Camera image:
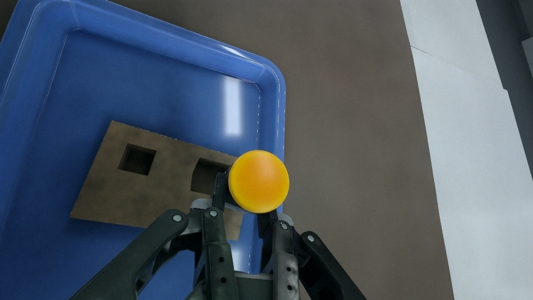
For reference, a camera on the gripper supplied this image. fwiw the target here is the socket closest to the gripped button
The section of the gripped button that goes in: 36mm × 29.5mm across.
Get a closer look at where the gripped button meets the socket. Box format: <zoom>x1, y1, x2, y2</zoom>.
<zoom>150, 100, 330, 280</zoom>
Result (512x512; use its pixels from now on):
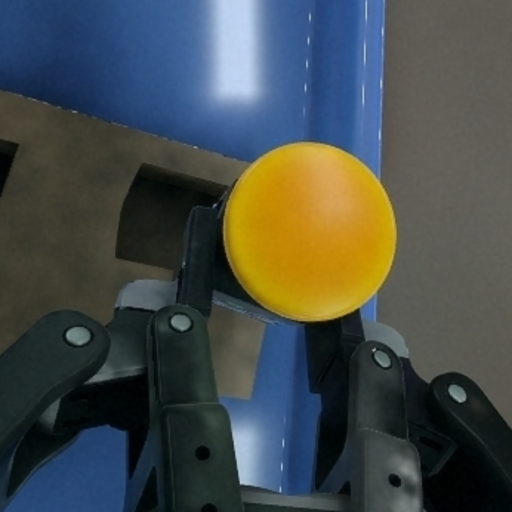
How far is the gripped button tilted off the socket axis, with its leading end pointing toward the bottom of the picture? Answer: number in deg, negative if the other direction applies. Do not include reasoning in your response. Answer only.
5
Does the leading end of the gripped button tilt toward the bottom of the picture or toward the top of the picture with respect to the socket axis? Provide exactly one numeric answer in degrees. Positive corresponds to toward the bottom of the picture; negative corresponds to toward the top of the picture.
5
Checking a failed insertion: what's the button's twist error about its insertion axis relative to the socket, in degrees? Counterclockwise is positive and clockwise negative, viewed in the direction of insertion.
-10°
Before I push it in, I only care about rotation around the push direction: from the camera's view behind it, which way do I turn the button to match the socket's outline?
Counterclockwise
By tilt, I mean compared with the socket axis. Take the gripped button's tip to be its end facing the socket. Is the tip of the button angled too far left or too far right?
Too far right
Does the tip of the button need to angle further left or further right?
Further left
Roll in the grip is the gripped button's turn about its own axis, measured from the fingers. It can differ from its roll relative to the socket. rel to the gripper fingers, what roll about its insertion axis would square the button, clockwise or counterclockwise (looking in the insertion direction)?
counterclockwise
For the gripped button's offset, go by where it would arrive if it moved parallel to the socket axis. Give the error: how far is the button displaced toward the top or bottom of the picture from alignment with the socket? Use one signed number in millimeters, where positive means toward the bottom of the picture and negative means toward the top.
+16 mm
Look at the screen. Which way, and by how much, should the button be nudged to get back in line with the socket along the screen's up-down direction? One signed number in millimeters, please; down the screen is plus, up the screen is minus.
-16 mm
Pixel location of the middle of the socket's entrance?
[179, 221]
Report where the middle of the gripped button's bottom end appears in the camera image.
[241, 265]
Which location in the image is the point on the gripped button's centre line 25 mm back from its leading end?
[259, 256]
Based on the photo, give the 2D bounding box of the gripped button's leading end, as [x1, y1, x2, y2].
[173, 205, 304, 327]
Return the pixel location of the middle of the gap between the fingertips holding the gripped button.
[262, 245]
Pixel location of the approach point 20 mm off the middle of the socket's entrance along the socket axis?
[192, 216]
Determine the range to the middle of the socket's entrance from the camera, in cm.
22.6 cm
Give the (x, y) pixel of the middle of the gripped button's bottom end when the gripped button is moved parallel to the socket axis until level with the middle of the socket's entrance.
[218, 267]
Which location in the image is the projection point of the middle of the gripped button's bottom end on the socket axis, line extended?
[198, 214]
